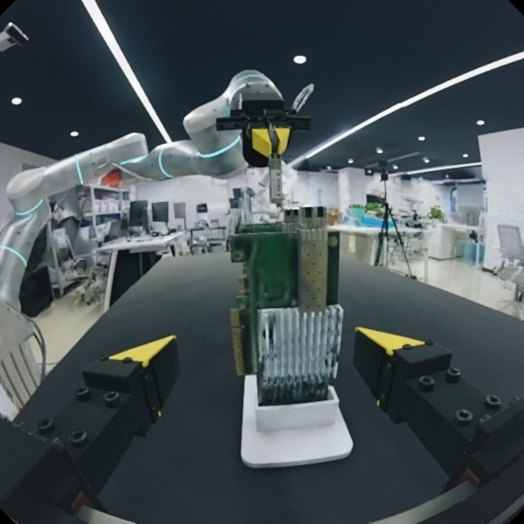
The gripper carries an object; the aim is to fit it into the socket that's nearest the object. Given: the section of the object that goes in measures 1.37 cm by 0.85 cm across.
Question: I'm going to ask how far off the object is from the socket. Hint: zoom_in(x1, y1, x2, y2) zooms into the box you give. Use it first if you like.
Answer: zoom_in(240, 150, 340, 250)
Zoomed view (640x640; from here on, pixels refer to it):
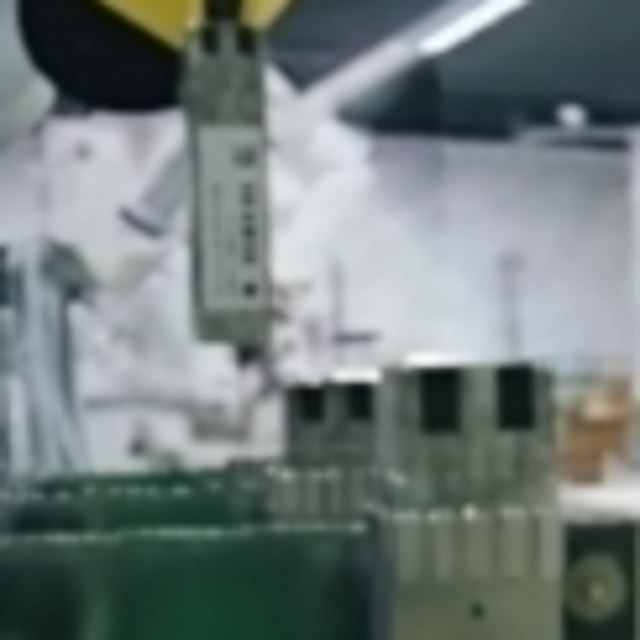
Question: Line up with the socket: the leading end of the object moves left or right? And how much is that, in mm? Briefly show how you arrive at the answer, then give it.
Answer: Bottom at (230, 345), socket at (269, 455)
Gap along the axis ≈ 19.9 mm
Pushed straight in, it lands at (235, 457)
Its miss has a component of 34.2 px left
Scale that way ≈ 5.6 px/mm
Offset = 34.2 / 5.6 = 6.1 mm
Final answer: Right, 6.1 mm
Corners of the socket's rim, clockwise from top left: (228, 455), (304, 453), (311, 454), (233, 457)
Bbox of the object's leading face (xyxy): [188, 344, 274, 346]
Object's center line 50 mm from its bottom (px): (223, 65)
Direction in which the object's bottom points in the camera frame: [0.03, 0.97, 0.25]
